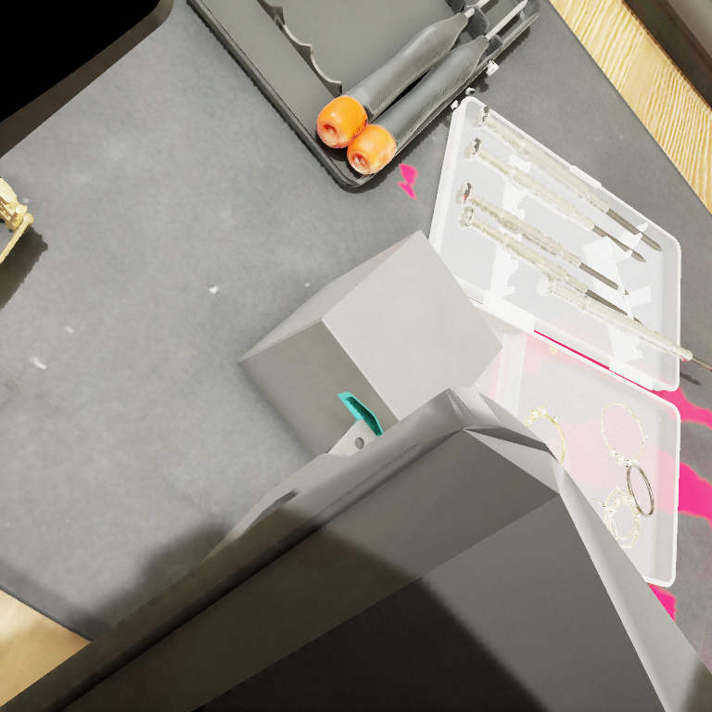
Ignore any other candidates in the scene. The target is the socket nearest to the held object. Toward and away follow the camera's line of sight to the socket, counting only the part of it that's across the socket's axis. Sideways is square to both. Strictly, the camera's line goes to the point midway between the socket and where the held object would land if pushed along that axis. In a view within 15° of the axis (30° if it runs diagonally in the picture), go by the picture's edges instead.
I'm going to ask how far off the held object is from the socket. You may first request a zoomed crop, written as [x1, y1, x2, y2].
[310, 350, 420, 460]
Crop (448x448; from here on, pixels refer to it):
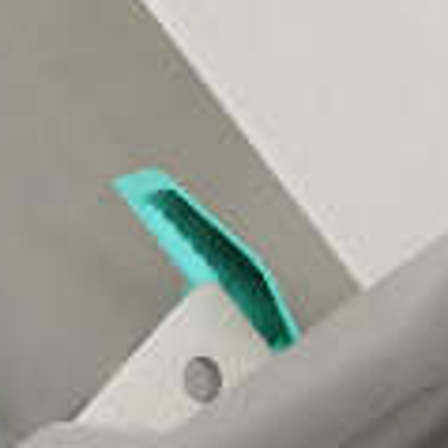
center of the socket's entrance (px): (226, 273)
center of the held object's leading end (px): (246, 322)
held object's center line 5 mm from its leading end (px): (185, 391)
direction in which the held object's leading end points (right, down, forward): [0.59, -0.60, 0.54]
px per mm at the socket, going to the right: 20.3
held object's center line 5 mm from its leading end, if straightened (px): (185, 391)
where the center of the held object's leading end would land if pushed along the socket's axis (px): (263, 303)
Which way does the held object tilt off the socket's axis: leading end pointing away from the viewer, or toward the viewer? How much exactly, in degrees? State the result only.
0 degrees
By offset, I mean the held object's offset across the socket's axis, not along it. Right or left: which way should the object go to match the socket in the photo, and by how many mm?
Left, 2.3 mm
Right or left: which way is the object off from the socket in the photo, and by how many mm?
Right, 2.3 mm
